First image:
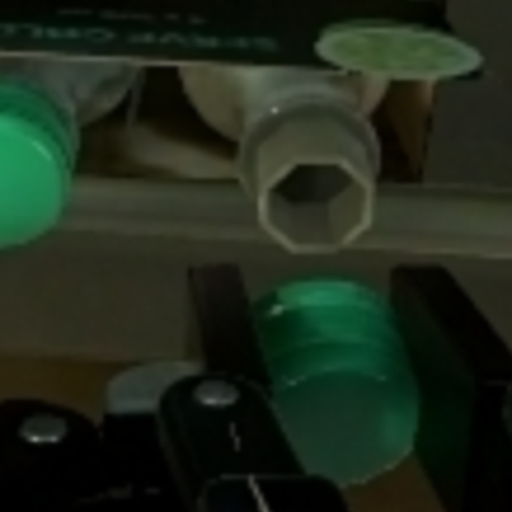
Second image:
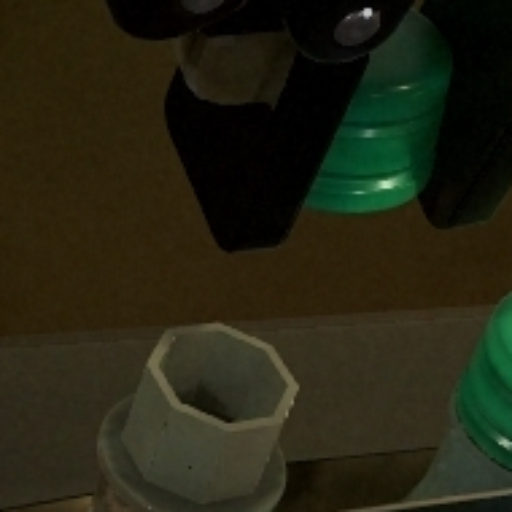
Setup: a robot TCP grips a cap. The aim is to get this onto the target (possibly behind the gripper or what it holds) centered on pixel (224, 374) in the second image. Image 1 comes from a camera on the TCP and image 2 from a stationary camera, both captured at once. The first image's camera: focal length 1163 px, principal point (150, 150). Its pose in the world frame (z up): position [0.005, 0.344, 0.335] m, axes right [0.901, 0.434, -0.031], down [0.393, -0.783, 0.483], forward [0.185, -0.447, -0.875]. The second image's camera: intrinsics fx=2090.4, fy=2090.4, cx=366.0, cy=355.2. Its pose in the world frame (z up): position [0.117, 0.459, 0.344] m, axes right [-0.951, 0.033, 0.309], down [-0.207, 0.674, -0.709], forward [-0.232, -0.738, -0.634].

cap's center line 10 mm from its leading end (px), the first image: (322, 394)
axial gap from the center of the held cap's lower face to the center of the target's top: 35.4 mm
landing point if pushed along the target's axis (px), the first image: (292, 211)

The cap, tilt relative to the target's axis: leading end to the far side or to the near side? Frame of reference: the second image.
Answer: near side
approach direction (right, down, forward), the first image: [0.03, -0.48, 0.88]

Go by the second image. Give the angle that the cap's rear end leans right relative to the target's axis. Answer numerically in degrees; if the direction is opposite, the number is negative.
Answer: -9
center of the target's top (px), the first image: (316, 206)
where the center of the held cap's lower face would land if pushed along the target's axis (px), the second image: (246, 365)
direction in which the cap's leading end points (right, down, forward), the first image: [-0.04, -0.61, 0.79]
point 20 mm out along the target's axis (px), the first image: (328, 273)
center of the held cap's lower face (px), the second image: (326, 157)

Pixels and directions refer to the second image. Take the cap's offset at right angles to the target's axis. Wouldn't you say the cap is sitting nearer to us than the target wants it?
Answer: No

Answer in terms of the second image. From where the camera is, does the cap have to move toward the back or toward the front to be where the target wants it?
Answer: front
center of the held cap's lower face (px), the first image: (311, 340)
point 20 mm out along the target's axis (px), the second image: (267, 261)

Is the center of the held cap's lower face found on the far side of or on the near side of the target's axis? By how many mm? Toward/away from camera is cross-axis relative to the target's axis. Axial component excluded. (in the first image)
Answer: 0.4 mm to the far side
